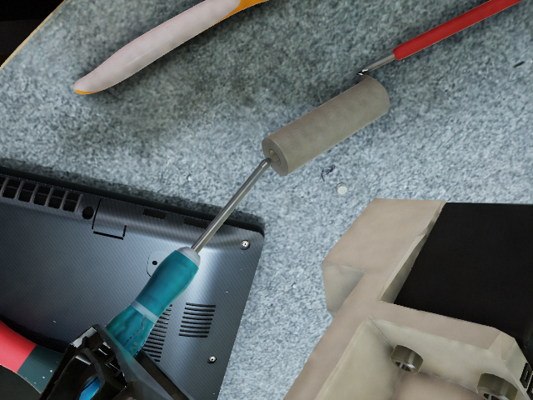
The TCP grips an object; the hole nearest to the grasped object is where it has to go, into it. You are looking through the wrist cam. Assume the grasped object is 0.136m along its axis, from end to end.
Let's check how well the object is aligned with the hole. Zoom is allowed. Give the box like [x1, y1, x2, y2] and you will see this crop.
[210, 120, 310, 220]
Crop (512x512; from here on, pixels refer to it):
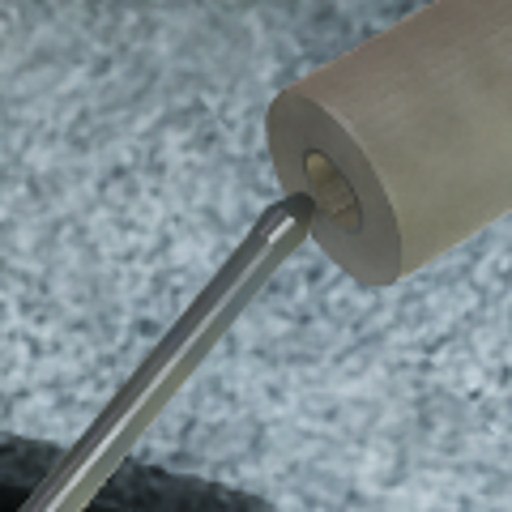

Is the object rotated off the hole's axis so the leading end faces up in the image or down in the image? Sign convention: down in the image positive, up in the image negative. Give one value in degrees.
-18.8

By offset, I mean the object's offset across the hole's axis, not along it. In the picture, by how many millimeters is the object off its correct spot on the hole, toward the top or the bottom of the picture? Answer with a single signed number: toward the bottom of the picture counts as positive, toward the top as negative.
-0.7 mm

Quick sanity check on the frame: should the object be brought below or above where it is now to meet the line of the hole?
Below

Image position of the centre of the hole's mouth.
(332, 191)

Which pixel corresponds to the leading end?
(306, 198)

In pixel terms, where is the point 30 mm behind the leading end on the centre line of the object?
(90, 471)

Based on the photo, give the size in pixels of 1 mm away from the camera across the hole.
4.9

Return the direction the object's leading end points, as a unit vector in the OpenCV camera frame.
[0.57, -0.75, 0.34]

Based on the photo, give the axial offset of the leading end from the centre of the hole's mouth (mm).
2.4 mm

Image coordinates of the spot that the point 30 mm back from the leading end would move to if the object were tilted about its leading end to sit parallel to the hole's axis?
(6, 378)

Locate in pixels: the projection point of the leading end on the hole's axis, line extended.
(309, 205)

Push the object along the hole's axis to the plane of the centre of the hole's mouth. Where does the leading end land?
(329, 184)

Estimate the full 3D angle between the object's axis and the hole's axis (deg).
18.9 degrees
